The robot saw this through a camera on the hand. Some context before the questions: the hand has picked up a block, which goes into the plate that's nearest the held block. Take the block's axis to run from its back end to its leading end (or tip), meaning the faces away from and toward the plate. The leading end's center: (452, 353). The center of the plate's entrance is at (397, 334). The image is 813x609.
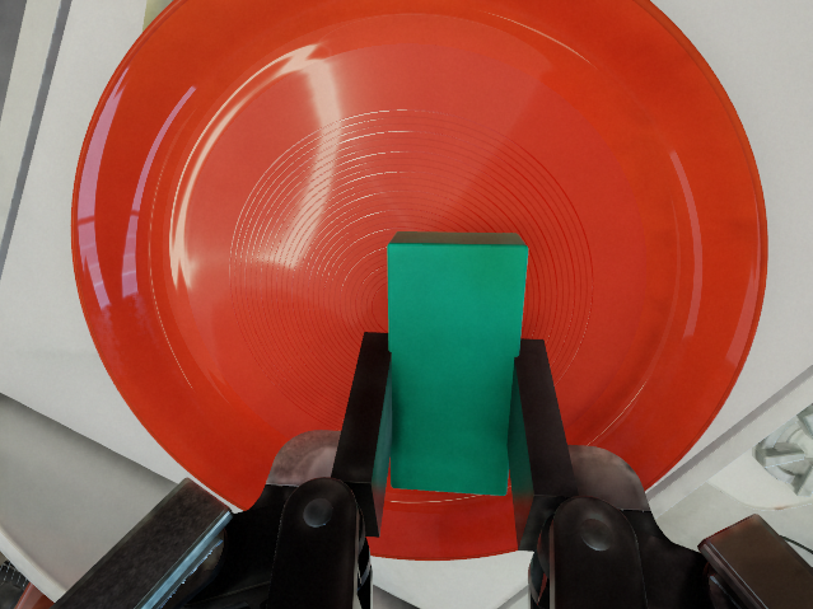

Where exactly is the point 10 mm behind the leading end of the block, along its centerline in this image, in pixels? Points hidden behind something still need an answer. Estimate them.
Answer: (452, 372)
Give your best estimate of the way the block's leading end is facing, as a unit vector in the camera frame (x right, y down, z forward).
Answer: [0.10, -0.33, 0.94]
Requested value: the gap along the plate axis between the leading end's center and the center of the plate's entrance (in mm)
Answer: 12.7
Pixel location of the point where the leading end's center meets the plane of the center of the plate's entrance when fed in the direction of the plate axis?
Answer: (451, 330)
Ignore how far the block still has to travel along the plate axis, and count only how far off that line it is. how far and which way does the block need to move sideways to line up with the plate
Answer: 14.8 mm left
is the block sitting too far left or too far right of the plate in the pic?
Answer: too far right
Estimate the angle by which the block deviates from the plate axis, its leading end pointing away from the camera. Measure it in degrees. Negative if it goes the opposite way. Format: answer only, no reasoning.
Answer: 5
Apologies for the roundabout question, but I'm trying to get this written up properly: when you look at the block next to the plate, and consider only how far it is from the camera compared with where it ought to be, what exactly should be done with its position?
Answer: Move it farther from the camera
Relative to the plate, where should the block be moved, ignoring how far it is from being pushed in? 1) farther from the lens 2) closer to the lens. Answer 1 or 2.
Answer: 1
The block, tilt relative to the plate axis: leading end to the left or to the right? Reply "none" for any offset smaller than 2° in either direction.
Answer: none
